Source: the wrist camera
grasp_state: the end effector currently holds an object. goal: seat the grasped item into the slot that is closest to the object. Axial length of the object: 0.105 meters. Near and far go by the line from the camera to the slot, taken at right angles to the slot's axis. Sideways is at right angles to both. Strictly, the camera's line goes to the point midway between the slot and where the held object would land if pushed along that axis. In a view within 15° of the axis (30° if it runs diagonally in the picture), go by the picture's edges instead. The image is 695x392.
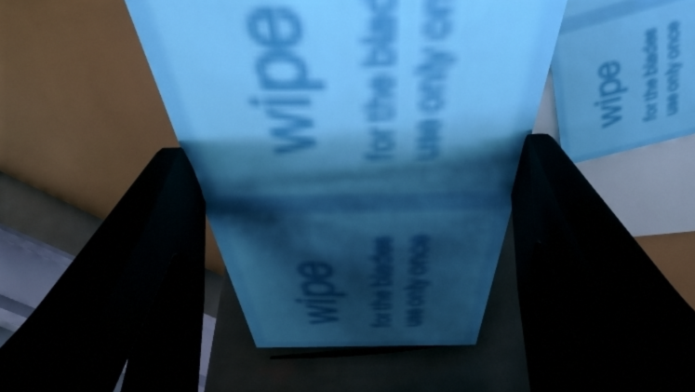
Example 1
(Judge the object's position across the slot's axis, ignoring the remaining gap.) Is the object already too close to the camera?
Yes

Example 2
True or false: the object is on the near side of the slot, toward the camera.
True

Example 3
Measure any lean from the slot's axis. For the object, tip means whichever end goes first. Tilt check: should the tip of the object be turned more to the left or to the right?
right

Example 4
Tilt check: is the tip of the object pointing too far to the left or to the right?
left
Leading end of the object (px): (365, 345)
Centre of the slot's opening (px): (370, 351)
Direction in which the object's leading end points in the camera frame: [0.04, 0.64, 0.77]
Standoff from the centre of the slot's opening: 8 mm
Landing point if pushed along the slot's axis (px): (371, 358)
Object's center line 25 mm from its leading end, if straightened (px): (341, 293)
